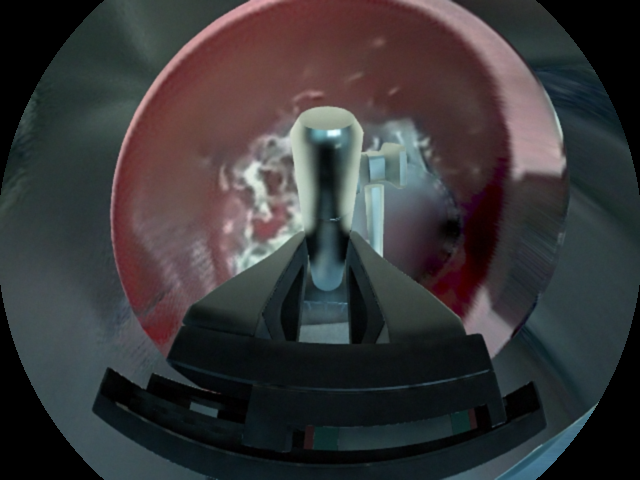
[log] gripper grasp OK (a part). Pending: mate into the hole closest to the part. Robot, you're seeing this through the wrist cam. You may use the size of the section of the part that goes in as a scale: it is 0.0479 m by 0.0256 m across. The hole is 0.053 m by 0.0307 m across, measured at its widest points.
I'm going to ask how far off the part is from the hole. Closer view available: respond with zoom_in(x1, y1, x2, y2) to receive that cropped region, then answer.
zoom_in(170, 0, 540, 370)
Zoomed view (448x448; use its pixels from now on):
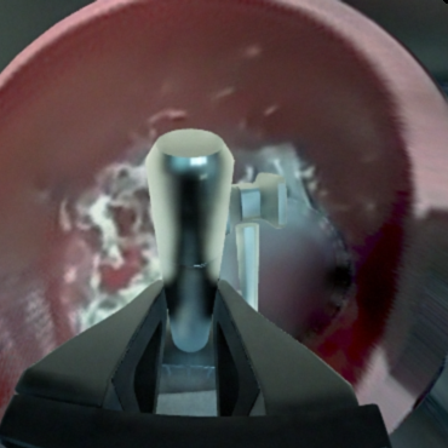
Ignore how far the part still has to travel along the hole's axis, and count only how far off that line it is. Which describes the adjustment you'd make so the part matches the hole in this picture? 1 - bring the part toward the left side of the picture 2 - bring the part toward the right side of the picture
2
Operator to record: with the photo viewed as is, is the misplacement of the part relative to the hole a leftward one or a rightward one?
Leftward
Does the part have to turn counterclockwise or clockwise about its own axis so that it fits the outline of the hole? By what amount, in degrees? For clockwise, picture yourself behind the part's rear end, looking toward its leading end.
Counterclockwise, 9 deg
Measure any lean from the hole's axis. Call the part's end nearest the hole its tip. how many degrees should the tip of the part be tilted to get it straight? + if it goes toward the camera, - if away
+4°
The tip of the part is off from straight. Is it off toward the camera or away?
away
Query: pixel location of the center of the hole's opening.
(194, 370)
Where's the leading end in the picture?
(190, 358)
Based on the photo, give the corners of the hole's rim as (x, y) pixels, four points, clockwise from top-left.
(156, 353), (228, 347), (235, 388), (157, 394)
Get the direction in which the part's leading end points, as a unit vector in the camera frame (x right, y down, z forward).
[0.03, 0.54, 0.84]
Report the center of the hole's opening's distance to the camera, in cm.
19.0 cm
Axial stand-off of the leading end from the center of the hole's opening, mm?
Unclear at this size: probably 12 to 32 mm. A closer look would help.
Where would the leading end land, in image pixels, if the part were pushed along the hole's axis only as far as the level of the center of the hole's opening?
(189, 370)
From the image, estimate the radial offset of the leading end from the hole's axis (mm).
4 mm
